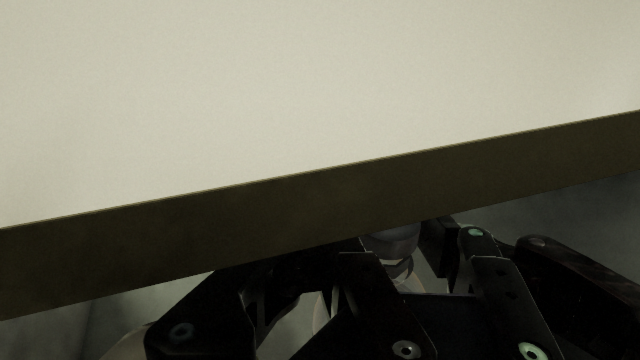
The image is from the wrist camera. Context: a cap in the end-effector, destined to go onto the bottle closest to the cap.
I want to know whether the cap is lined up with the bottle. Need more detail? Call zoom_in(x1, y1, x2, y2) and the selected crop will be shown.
zoom_in(330, 200, 430, 300)
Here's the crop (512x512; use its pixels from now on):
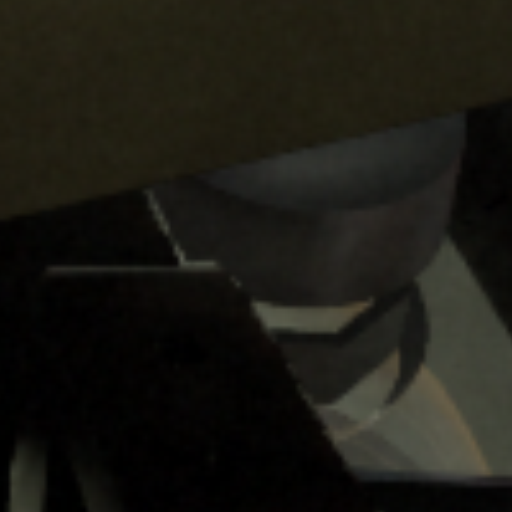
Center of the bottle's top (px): [281, 245]
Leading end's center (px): [285, 193]
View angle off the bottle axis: 42°
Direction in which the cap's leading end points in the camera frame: [0.00, 0.83, 0.56]
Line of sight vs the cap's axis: 48°
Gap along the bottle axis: 1.0 mm
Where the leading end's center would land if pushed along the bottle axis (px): [284, 200]

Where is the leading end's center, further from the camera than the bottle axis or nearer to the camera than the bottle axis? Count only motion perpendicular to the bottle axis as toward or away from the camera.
Further

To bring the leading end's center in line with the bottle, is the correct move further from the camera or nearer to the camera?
Nearer

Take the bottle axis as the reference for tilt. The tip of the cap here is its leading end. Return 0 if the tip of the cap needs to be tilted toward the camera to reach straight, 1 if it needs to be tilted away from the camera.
1

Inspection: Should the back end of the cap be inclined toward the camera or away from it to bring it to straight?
The back end should be inclined 4° toward the camera.
